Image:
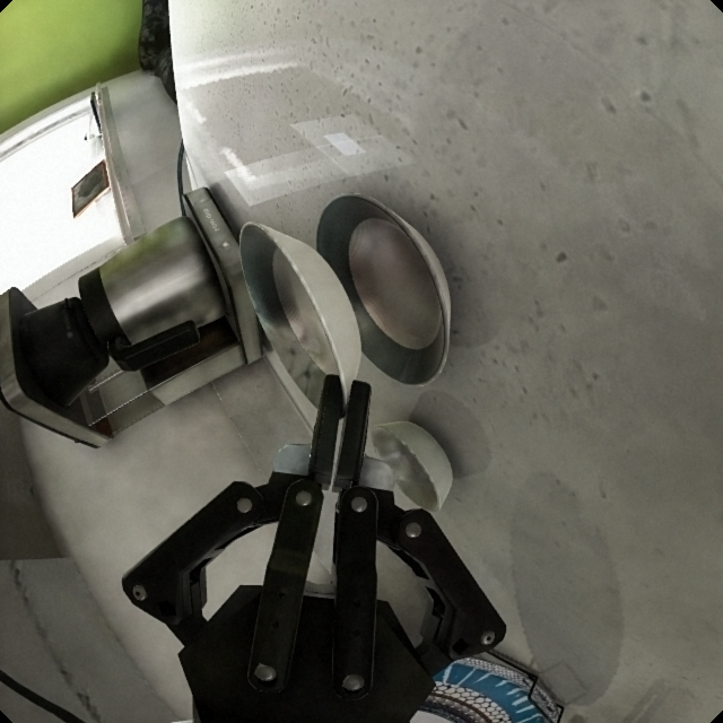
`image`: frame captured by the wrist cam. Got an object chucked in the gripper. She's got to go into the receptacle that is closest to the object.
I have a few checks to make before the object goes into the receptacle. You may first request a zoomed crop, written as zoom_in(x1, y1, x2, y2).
zoom_in(190, 130, 530, 470)
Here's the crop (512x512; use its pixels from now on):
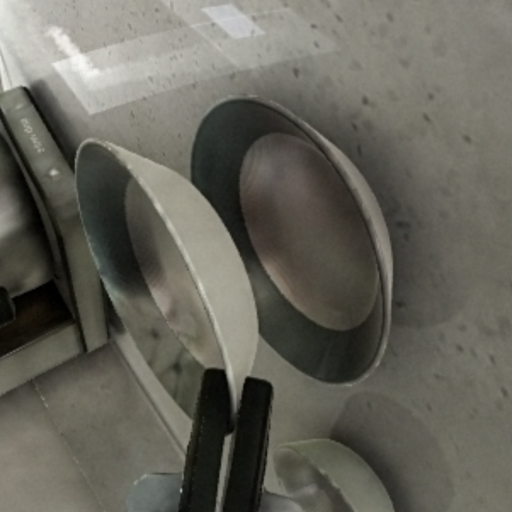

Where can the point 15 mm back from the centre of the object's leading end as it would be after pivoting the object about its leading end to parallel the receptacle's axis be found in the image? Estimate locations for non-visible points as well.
[157, 287]

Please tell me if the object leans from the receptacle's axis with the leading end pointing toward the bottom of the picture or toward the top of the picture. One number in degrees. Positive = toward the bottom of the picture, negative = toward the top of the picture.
0

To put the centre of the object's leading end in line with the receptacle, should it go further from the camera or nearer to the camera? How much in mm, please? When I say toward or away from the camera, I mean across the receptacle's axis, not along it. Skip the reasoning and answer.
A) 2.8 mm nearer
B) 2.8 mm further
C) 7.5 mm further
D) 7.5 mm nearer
D

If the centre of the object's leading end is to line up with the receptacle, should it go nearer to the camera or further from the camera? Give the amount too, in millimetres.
nearer, 7.5 mm

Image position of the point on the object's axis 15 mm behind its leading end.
[157, 287]

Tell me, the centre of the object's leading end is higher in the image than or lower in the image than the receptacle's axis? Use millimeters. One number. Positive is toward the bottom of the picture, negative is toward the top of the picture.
-4.0

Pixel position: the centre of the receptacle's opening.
[272, 248]

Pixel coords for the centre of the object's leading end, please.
[203, 265]

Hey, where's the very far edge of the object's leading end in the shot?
[175, 280]

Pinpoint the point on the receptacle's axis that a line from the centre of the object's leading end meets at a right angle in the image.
[218, 274]

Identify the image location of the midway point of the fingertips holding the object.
[234, 388]

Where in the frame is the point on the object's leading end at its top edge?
[161, 177]

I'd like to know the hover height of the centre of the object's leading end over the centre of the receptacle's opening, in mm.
18.5 mm

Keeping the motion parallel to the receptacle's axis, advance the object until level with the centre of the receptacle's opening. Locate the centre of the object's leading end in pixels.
[255, 241]
